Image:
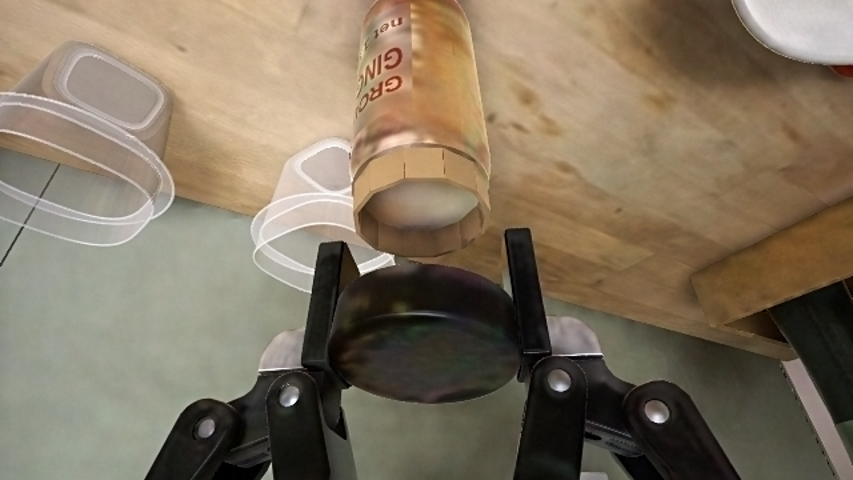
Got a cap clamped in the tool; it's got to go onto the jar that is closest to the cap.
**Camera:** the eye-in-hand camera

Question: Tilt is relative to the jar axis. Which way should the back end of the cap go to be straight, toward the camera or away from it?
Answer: Away from the camera, by 7°.

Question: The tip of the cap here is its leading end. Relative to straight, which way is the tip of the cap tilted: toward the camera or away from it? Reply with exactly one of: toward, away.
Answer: away

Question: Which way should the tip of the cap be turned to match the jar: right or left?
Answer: Left

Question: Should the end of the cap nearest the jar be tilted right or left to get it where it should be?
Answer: left
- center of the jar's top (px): (422, 222)
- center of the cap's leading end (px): (426, 316)
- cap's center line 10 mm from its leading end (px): (425, 350)
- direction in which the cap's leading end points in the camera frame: [0.04, -0.76, 0.65]
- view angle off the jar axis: 54°
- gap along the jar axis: 31.0 mm
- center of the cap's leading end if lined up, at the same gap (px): (427, 315)
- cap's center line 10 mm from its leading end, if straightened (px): (428, 352)
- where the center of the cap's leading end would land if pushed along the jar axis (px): (421, 223)
